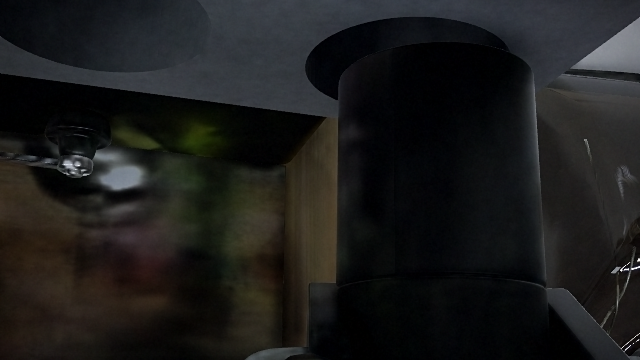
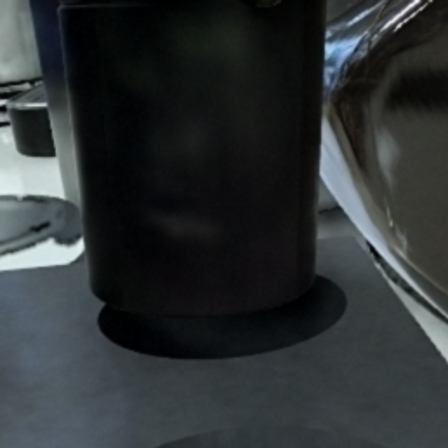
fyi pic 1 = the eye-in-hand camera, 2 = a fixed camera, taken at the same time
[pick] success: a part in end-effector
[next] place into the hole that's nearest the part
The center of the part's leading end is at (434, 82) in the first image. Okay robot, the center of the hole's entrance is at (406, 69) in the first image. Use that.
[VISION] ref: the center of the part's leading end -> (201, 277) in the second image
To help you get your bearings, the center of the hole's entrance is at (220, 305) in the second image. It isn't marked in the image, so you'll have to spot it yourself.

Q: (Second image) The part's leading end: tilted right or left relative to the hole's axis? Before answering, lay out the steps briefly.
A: Leading end at (201, 277)
30 mm back along its center line: (195, 107)
If it were straight, that would be at (186, 108)
The difference has a component of 9.1 px right
At about 5.86 px/mm, that's 9.1 / 5.86 = 1.6 mm
Its rear end leans asin(1.6 / 30) = 3° that way, so its leading end points left
=> left

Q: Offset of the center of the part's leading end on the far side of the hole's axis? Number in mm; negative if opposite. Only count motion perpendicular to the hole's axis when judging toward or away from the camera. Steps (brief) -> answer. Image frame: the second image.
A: The second image: leading end at (201, 277), hole at (220, 305)
The first image: leading end at (434, 82), hole at (406, 69)
Let g be the gap along the axis, d the offset away from the second image's camera, and s the offset to the right in the second image
s ≈ -3.2 mm
In the second image it looks 5.5 mm out along the axis: 0.93 g + 0.37 d = 5.5
In the first image it looks 6.0 mm across the axis (right is positive): 0.9 d - 0.43 s = 6.0
Solving: g = 3.9 mm, d = 5.1 mm
=> 5.1

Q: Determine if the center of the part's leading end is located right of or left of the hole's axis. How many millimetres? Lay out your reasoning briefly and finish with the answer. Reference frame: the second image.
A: Leading end at (201, 277), hole at (220, 305)
Gap along the axis ≈ 3.9 mm
Pushed straight in, it lands at (203, 296)
Its miss has a component of 16.9 px left
Scale that way ≈ 5.27 px/mm
Offset = 16.9 / 5.27 = 3.2 mm
=> left, 3.2 mm
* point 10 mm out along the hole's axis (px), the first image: (408, 110)
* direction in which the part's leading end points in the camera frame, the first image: [0.02, -0.96, 0.27]
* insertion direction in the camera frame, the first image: [0.01, -0.95, 0.32]
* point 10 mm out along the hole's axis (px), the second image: (216, 253)
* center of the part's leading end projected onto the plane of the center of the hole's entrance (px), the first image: (433, 66)

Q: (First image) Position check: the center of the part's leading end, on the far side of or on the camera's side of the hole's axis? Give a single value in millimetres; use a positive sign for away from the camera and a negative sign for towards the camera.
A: -0.6

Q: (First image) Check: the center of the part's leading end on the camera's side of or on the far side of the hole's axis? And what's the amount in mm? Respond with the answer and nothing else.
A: camera's side, 0.6 mm
